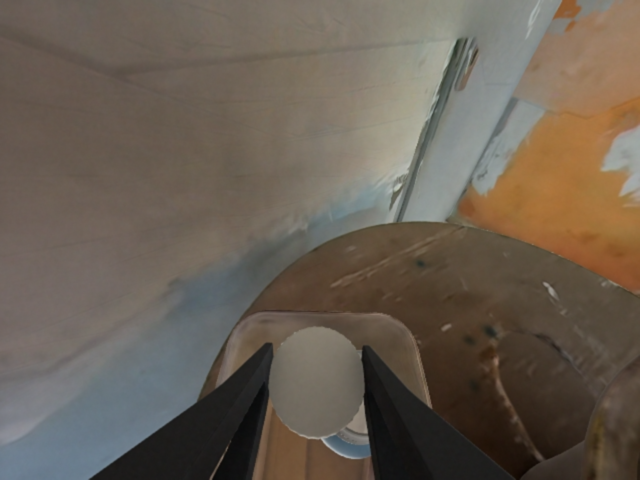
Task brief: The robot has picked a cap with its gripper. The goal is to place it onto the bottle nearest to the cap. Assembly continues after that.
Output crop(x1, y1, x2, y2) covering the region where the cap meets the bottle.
crop(200, 230, 450, 480)
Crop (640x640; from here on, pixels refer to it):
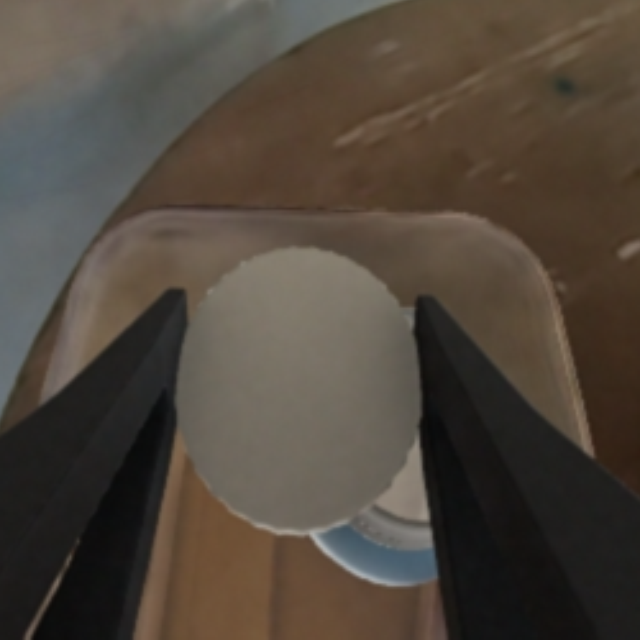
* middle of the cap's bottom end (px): (299, 386)
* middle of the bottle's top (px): (413, 407)
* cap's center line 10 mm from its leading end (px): (299, 373)
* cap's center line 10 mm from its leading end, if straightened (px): (298, 373)
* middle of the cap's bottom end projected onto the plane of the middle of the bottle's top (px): (299, 389)
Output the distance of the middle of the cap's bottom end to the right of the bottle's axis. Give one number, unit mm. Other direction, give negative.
-21
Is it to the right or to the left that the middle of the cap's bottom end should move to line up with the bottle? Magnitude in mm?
21 mm right
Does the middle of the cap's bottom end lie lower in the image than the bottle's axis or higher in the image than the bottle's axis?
higher
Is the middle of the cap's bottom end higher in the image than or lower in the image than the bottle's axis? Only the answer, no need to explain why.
higher
